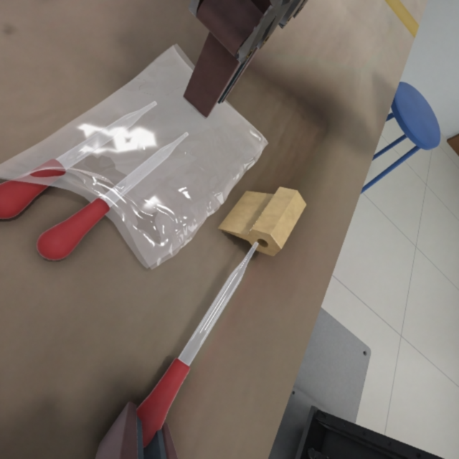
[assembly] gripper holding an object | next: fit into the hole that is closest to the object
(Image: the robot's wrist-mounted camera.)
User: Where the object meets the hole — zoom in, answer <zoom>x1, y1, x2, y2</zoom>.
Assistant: <zoom>210, 190, 310, 290</zoom>
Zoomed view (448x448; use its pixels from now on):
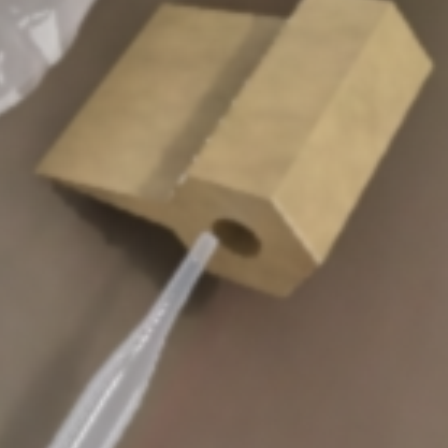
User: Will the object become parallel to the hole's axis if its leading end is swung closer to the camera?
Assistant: no
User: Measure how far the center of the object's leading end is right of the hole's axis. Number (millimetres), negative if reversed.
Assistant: -3.1
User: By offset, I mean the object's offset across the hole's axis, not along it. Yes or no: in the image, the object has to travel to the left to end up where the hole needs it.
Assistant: No
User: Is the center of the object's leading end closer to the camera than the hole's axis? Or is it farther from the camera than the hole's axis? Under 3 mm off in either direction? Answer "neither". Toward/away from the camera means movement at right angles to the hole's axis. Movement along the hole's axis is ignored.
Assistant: neither
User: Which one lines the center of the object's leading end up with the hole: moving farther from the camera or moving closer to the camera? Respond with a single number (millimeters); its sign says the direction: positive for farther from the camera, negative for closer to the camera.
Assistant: -2.2
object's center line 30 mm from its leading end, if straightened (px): (101, 408)
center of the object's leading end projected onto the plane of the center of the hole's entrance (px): (212, 233)
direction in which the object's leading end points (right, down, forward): [0.52, -0.75, 0.40]
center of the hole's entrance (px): (236, 238)
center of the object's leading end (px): (209, 238)
